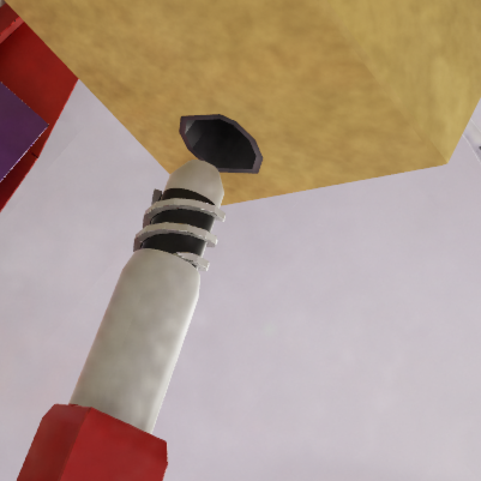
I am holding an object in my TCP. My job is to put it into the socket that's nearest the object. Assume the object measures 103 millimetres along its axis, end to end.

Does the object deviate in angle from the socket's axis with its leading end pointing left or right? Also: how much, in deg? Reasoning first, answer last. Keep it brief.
Leading end at [202, 168]
50 mm back along its center line: [108, 421]
If it were straight, that would be at [49, 387]
The difference has a component of 68.1 px right
At about 6.17 px/mm, that's 68.1 / 6.17 = 11.0 mm
Its back end leans asin(11.0 / 50) = 13° that way, so its leading end points left
=> 13 deg left
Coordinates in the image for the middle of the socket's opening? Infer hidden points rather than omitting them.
[219, 144]
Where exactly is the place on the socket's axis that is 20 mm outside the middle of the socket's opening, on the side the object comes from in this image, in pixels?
[166, 220]
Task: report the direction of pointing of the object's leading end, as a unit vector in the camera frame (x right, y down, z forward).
[0.35, -0.86, 0.37]
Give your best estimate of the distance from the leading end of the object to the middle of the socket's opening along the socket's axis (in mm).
6.5
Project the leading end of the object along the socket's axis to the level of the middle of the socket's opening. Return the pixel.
[219, 145]
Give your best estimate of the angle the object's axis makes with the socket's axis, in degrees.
13
